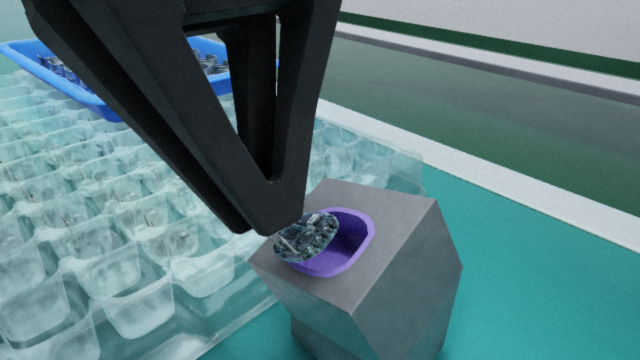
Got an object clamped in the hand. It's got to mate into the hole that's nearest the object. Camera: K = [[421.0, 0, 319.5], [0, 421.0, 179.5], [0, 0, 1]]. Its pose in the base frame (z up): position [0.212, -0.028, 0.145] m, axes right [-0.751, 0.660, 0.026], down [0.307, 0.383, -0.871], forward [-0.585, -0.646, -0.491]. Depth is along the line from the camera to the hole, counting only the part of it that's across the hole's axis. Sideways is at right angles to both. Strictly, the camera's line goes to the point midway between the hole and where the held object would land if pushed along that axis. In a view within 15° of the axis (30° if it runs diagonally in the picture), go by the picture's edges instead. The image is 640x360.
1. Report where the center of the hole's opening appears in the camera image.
(327, 239)
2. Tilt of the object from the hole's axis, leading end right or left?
Right
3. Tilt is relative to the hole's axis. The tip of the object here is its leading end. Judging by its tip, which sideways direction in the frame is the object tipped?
Right
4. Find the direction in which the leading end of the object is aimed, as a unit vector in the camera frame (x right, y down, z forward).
[0.50, 0.75, 0.43]
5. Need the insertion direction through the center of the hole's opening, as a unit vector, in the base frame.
[-0.40, 0.22, -0.89]
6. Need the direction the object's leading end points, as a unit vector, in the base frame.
[-0.39, 0.34, -0.86]
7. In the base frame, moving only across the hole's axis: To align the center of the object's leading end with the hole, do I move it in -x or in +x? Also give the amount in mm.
6 mm -x
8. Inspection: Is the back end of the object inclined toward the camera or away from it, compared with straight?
The back end is inclined 6.3° away from the camera.
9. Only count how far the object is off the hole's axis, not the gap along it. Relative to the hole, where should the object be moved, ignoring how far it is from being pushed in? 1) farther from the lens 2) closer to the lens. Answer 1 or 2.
1
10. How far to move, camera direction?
3 mm away from the camera.
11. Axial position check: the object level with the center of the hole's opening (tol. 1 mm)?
No
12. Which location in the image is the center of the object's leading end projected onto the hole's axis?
(317, 222)
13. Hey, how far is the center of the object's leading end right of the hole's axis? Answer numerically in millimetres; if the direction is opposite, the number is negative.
-6
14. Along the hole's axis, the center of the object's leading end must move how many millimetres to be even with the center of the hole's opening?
8 mm
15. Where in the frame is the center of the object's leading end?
(306, 236)
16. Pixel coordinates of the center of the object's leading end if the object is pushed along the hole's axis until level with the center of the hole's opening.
(316, 252)
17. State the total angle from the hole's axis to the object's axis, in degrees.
6.8
